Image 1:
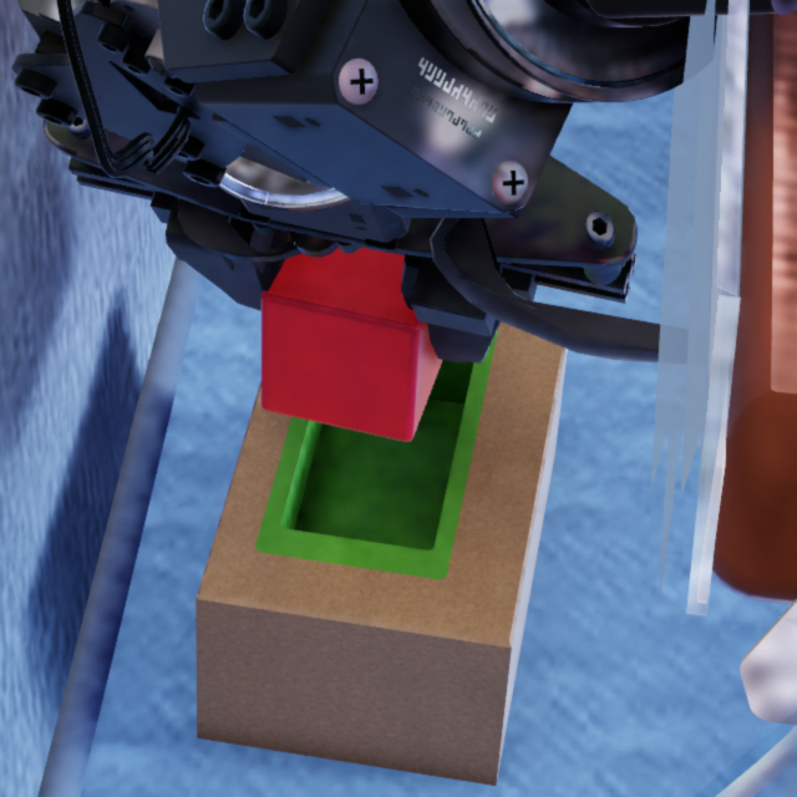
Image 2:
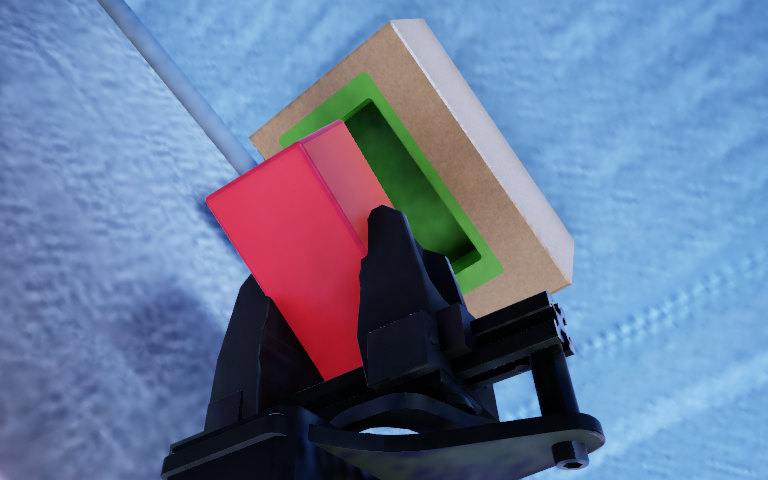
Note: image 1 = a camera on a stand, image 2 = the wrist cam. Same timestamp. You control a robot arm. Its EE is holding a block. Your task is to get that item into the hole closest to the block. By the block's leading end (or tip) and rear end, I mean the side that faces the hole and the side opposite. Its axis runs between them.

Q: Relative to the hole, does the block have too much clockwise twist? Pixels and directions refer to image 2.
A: Yes.

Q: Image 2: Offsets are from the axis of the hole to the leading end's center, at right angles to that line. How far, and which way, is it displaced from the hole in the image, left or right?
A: 1.3 mm left

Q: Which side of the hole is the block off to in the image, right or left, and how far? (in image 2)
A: Left, 1.3 mm

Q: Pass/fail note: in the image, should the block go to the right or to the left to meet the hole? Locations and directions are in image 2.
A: To the right

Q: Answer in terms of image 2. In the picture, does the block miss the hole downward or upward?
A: It misses downward in the picture.

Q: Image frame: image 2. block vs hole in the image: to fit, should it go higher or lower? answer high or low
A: high
